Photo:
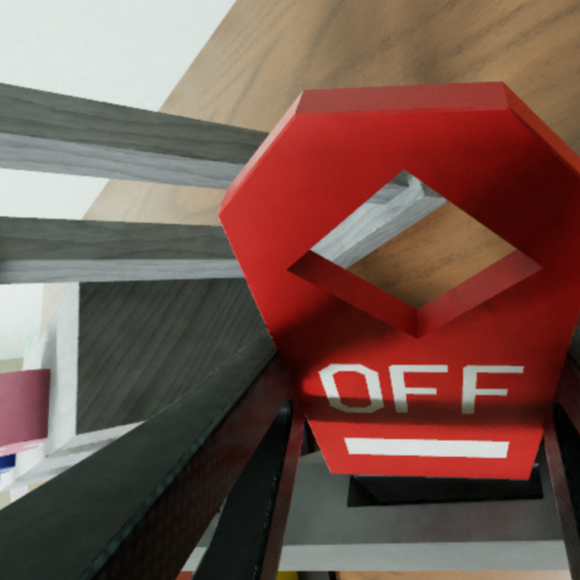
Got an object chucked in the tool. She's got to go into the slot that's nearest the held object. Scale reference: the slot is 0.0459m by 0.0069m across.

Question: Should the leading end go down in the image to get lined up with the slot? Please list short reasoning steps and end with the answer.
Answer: Leading end at (428, 464), slot at (439, 486)
Gap along the axis ≈ 6.8 mm
Pushed straight in, it lands at (437, 475)
Its miss has a component of 10.9 px up in the image
Scale that way ≈ 4.82 px/mm
Offset = 10.9 / 4.82 = 2.3 mm
Final answer: Yes
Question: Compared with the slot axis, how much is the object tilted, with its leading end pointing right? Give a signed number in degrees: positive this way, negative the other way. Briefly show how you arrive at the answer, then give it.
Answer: Leading end at (428, 464)
50 mm back along its center line: (419, 345)
If it were straight, that would be at (335, 348)
The difference has a component of 81.5 px right
At about 5.91 px/mm, that's 81.5 / 5.91 = 13.8 mm
Its rear end leans asin(13.8 / 50) = 16° that way, so its leading end points left
Final answer: -16
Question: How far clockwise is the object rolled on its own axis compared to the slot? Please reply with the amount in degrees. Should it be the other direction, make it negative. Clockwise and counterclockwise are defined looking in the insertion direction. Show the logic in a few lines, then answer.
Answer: Across its leading end, its midline runs from (331, 461) to (527, 467)
Matched to the slot, that would run from (332, 460) to (528, 468)
So it's rolled about 1° counterclockwise
Final answer: -1
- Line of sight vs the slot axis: 24°
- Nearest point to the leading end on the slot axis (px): (430, 475)
